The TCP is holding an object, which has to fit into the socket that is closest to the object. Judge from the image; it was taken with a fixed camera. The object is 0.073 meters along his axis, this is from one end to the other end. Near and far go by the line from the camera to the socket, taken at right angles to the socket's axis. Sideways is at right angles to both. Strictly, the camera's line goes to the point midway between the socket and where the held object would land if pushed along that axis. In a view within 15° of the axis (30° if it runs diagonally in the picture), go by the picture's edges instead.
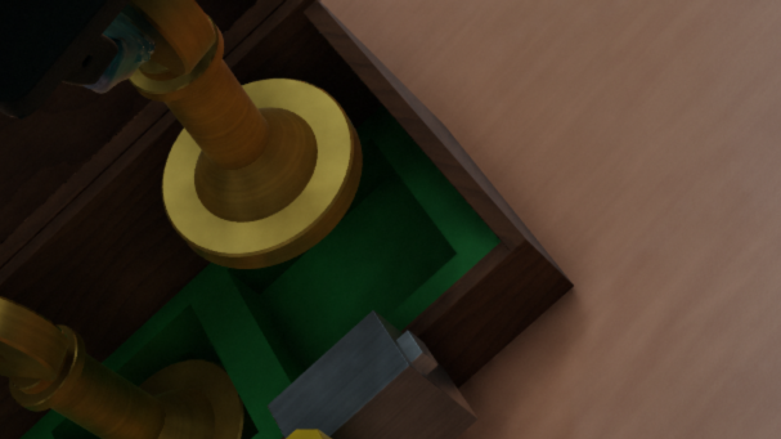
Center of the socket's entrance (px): (336,262)
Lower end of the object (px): (266,179)
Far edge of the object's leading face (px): (208,126)
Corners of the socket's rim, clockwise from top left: (225,270), (371,136), (458,253), (298,397)
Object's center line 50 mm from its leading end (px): (159,34)
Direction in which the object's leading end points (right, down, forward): [0.32, 0.47, 0.82]
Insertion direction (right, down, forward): [0.55, 0.48, 0.69]
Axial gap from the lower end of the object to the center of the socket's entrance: 30 mm
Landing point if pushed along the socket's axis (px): (351,250)
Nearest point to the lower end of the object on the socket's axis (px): (251,192)

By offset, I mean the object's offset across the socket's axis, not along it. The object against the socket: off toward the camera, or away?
toward the camera

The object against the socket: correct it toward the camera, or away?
away

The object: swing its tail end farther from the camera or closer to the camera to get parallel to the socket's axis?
Farther

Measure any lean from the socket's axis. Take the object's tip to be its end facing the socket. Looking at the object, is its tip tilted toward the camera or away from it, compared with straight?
away

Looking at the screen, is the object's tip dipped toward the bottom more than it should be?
Yes

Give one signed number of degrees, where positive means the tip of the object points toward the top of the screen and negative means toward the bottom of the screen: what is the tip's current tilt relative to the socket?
-8
